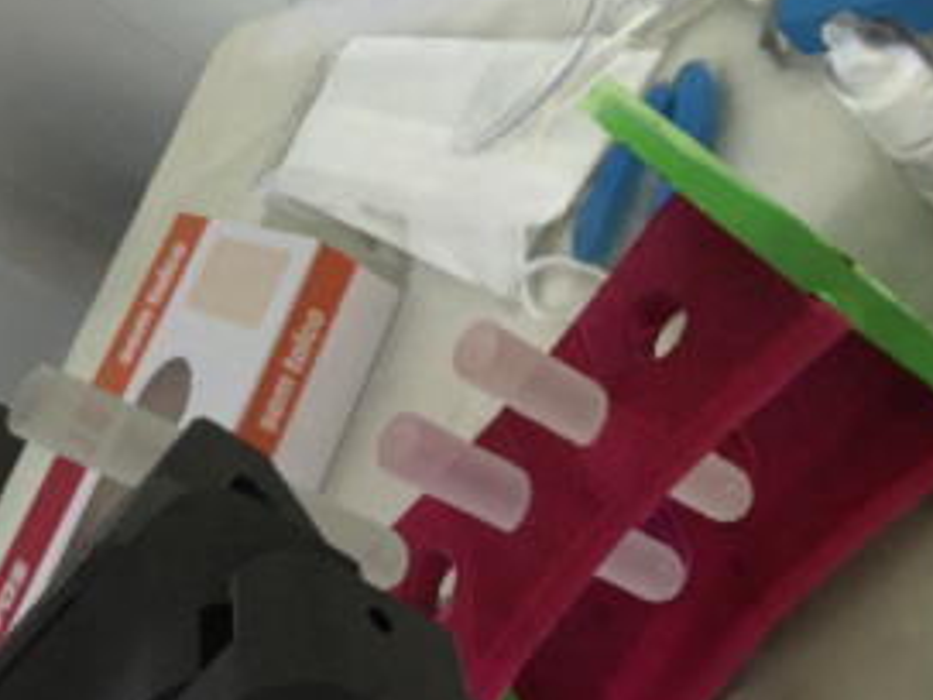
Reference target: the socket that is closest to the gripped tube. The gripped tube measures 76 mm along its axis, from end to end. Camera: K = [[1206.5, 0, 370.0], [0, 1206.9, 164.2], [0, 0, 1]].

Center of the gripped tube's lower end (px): [399, 568]
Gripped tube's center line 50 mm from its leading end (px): [171, 463]
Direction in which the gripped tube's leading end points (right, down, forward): [0.72, 0.49, 0.48]
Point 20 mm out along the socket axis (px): [348, 546]
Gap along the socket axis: 10.0 mm
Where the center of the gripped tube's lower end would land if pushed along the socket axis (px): [438, 585]
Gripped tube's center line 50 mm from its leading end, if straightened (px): [172, 468]
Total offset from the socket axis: 3.1 mm
